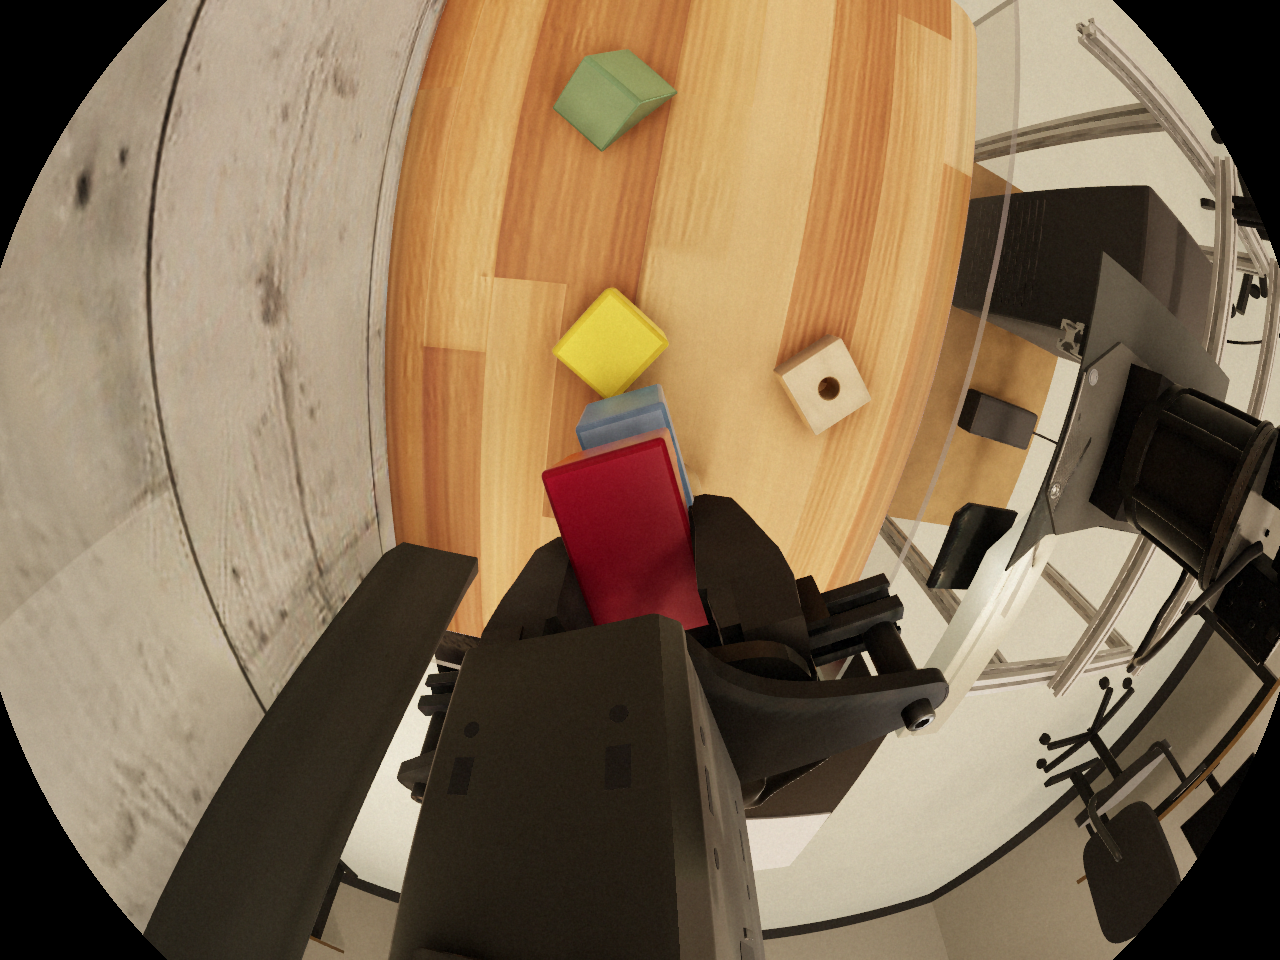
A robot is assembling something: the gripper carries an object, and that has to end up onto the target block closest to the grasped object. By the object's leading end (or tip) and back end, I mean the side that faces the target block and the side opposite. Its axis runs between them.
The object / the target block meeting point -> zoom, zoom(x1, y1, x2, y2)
zoom(440, 320, 810, 690)
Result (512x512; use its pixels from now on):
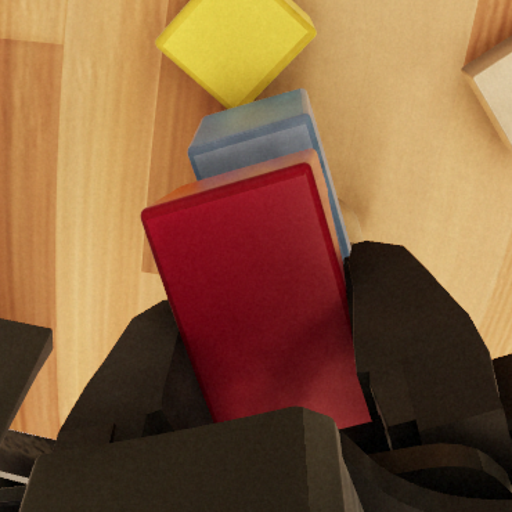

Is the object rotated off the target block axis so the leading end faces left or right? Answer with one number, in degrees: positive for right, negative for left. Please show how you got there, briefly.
Leading end at (287, 303)
20 mm back along its center line: (280, 340)
If it were straight, that would be at (288, 360)
The difference has a component of 8.2 px left
At about 5.5 px/mm, that's 8.2 / 5.5 = 1.5 mm
Its back end leans asin(1.5 / 20) = 4° that way, so its leading end points right
Final answer: 4

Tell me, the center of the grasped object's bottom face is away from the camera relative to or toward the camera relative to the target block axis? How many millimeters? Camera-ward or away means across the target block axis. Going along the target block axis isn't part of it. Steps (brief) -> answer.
Leading end at (287, 303), target block at (286, 256)
Gap along the axis ≈ 12.4 mm
Pushed straight on, it lands at (287, 275)
Its miss has a component of 19.4 px away from the camera
Scale that way ≈ 3.91 px/mm
Offset = 19.4 / 3.91 = 5.0 mm
Final answer: Away, 5.0 mm

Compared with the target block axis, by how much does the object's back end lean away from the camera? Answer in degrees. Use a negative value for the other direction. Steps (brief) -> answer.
If it were straight, the object would be seen about 32° from end-on
It's seen about 20° from end-on
Its back end leans 32 - 20 = 12° toward the camera, so its leading end points away from the camera
Final answer: -12

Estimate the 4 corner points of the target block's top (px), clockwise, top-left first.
(183, 150), (310, 113), (375, 345), (266, 372)

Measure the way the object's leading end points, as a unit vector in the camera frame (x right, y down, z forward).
[0.09, -0.21, 0.97]

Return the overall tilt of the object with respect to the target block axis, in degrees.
13°
